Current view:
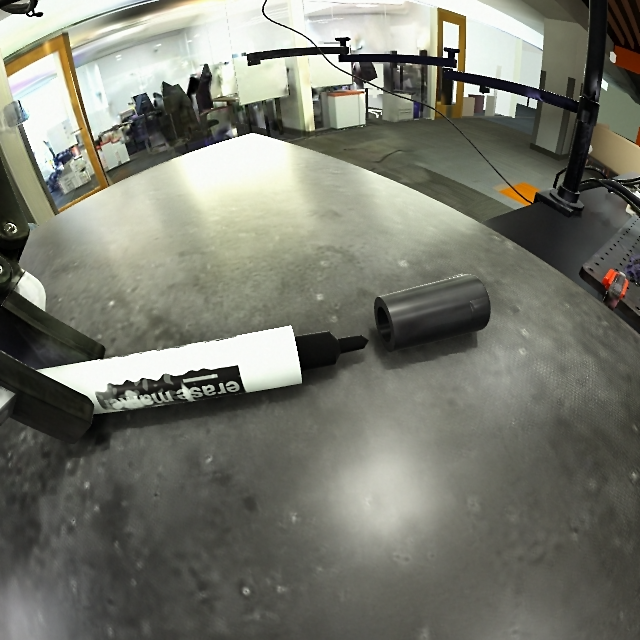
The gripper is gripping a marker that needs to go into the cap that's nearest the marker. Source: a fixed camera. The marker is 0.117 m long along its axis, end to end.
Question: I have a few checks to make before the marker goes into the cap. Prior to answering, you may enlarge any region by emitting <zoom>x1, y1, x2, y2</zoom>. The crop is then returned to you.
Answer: <zoom>260, 230, 440, 410</zoom>
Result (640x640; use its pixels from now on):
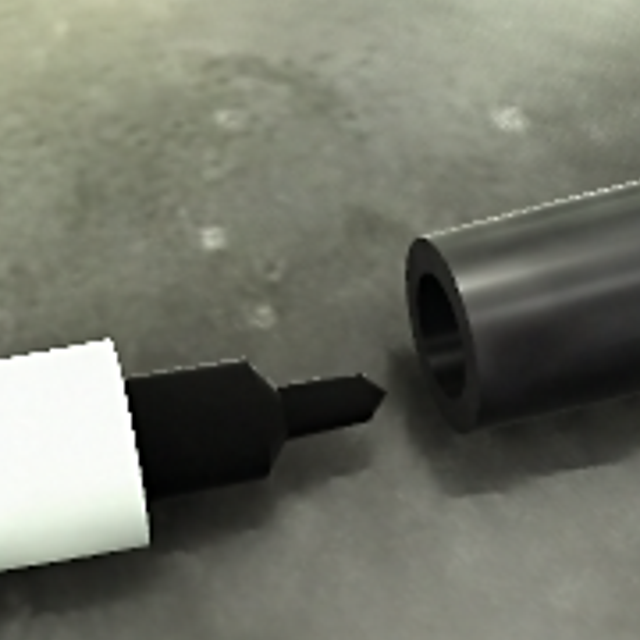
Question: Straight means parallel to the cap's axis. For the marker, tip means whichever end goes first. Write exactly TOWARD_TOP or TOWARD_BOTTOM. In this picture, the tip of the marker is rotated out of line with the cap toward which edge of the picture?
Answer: TOWARD_BOTTOM
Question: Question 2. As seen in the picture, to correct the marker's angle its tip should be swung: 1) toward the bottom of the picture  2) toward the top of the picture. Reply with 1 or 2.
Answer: 2
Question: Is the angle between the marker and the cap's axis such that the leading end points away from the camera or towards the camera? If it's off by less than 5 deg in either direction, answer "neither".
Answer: neither
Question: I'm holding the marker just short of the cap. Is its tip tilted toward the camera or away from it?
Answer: Away from the camera.
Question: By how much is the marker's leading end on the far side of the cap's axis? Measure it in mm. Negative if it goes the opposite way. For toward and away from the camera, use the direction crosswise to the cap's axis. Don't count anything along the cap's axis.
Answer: 1.3
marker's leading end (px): (387, 392)
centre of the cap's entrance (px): (440, 336)
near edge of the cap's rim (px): (459, 330)
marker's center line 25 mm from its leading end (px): (77, 451)
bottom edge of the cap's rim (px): (456, 401)
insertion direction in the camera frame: [0.97, -0.22, 0.10]
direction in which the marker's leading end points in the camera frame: [0.97, -0.17, 0.15]
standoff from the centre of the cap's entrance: 5.0 mm
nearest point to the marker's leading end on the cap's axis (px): (381, 350)
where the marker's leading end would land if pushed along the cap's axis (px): (445, 378)
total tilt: 4 deg
